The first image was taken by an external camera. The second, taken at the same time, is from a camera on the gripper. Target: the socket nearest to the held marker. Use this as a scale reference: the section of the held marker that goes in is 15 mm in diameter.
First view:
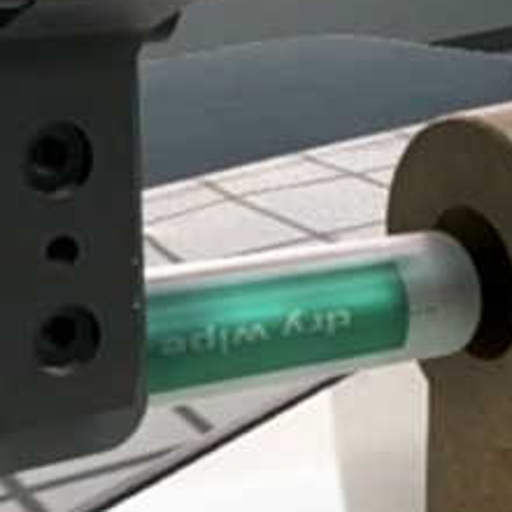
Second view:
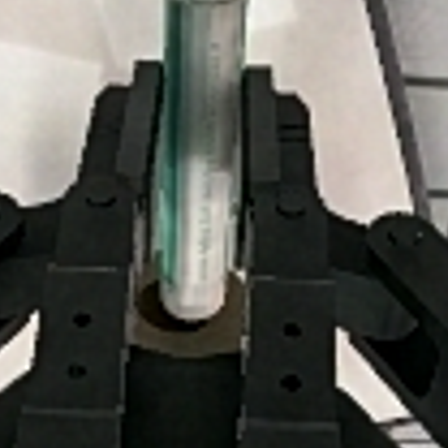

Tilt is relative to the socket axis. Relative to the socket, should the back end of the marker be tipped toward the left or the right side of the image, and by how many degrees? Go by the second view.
Toward the right side, 4 degrees

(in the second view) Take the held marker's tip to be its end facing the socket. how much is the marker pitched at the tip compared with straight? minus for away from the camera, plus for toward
-6°

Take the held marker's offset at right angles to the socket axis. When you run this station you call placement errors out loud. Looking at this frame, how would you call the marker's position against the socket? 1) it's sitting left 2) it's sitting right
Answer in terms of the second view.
2

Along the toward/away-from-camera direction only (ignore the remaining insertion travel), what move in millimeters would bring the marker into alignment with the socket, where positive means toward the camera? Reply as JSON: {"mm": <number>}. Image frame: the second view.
{"mm": 2.0}
